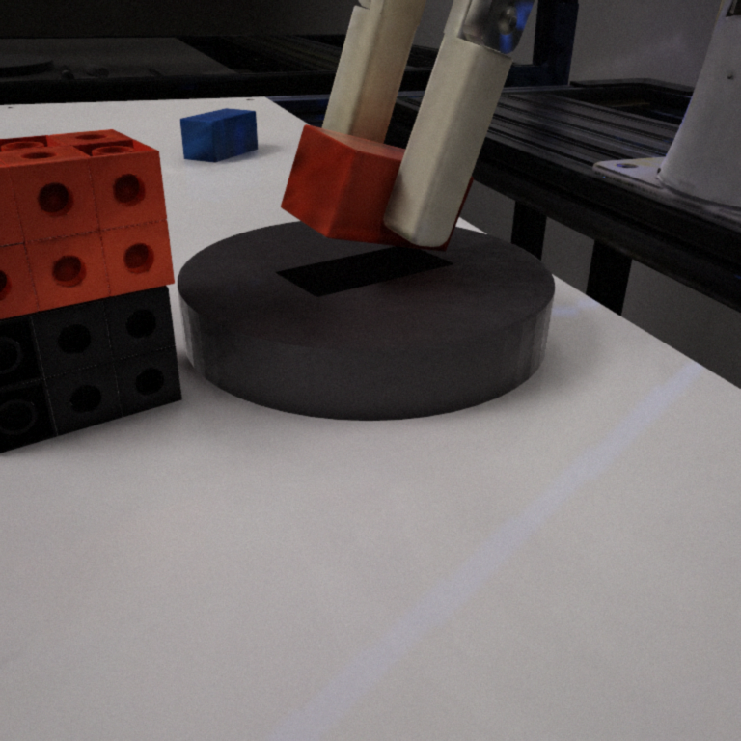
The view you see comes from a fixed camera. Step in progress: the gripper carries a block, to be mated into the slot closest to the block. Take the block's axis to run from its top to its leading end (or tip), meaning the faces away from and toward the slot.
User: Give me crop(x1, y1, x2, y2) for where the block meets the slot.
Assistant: crop(210, 60, 580, 430)
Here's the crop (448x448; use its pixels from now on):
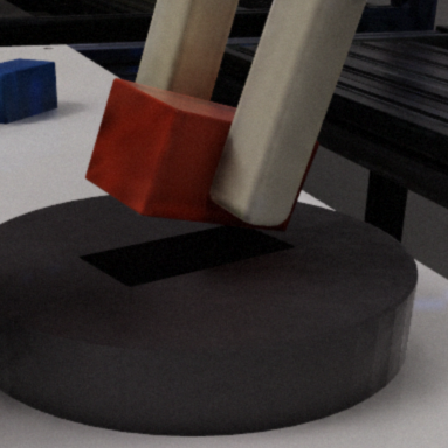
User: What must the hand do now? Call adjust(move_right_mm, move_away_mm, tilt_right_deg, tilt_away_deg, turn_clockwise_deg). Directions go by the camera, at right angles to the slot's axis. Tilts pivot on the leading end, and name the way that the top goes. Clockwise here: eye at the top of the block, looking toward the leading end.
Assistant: adjust(0.1, -0.3, -18, -4, 5)
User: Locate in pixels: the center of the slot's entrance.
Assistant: (189,251)
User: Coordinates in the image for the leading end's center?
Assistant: (189,206)
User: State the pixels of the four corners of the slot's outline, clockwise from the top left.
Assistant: (77,256), (239,222), (296,247), (128,287)
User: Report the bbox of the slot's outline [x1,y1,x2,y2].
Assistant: [77, 222, 296, 287]
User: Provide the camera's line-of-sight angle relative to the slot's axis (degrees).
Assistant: 70
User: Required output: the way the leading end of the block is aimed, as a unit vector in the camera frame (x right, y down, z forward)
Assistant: [-0.32, 0.87, 0.38]
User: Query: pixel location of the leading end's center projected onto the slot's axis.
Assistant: (189,207)
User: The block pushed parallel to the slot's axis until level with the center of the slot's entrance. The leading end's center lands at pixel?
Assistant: (189,251)
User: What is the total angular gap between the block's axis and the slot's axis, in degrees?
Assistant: 18
